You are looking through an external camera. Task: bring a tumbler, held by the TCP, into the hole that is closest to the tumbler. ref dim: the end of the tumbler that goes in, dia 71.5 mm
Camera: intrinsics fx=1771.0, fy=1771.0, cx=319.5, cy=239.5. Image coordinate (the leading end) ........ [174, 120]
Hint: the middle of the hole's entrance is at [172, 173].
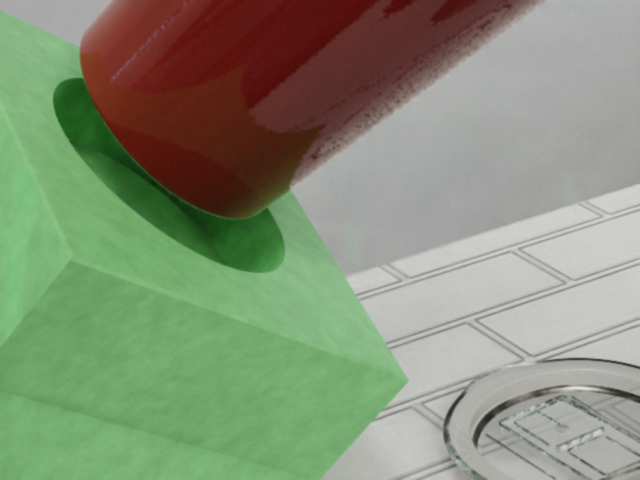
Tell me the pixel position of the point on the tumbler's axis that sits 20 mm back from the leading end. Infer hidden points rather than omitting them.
[223, 75]

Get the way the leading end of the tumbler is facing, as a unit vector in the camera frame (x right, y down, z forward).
[-0.69, 0.57, 0.43]

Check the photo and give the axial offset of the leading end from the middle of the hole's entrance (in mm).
7.3

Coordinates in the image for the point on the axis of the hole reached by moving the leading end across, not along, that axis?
[188, 153]

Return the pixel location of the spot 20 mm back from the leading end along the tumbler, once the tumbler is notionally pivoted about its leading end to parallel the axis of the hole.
[218, 65]

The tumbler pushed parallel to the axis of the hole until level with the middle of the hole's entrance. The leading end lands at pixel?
[158, 139]

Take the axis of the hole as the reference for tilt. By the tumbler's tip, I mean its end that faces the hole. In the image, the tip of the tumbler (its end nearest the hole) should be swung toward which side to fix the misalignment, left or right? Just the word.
right

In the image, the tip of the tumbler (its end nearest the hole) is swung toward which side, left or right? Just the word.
left

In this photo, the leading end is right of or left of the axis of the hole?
left

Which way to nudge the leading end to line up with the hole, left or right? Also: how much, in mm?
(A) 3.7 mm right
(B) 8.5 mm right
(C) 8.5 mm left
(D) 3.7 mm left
B

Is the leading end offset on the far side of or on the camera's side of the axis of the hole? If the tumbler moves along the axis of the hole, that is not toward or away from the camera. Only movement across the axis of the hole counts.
far side

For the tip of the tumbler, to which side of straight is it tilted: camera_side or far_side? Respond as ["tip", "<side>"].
["tip", "far_side"]

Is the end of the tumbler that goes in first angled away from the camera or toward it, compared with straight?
away
